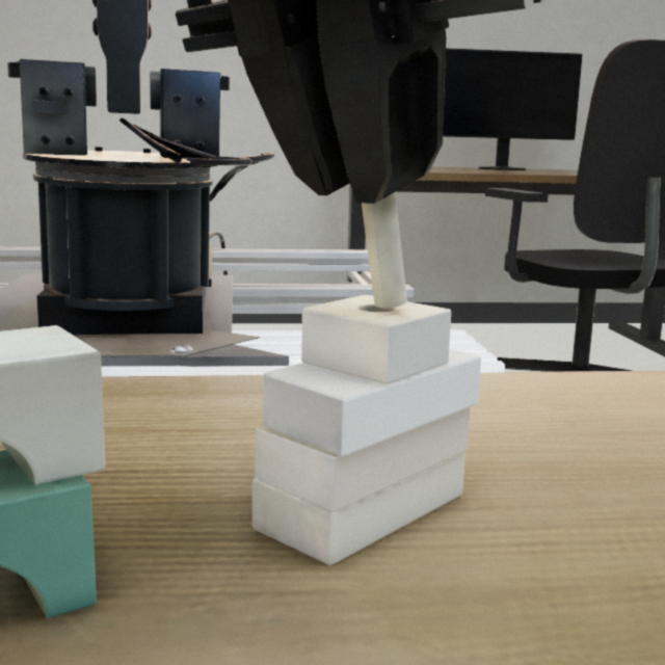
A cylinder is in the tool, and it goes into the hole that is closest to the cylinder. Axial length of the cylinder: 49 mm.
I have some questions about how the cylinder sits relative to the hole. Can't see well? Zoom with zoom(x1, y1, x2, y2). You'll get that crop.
zoom(290, 170, 480, 360)
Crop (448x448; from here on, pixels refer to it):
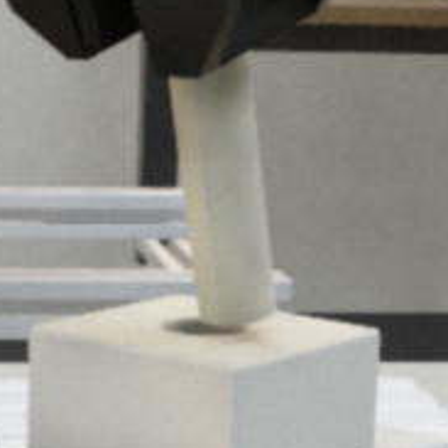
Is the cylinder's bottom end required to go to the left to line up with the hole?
Yes
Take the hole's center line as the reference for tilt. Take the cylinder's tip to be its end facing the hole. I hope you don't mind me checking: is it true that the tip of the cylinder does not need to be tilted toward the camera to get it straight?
No
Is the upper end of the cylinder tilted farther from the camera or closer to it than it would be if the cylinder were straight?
closer
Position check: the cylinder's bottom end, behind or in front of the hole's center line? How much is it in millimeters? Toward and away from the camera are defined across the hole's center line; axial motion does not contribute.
In front, 3.2 mm
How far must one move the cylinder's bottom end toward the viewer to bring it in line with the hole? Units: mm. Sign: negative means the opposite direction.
-3.2
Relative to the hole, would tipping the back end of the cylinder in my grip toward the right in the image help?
Yes
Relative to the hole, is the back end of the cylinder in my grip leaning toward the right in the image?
No
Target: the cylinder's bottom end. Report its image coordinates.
[237, 312]
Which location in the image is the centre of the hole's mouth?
[203, 326]
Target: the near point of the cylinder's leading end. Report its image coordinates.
[238, 325]
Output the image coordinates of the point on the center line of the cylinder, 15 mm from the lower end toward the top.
[222, 184]
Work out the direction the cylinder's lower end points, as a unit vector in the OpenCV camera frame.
[0.14, 0.92, 0.36]
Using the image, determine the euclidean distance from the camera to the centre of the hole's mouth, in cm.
21.9 cm
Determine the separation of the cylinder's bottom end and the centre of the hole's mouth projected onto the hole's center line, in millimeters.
2.4 mm
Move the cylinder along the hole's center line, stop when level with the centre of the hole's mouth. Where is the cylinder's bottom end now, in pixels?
[236, 333]
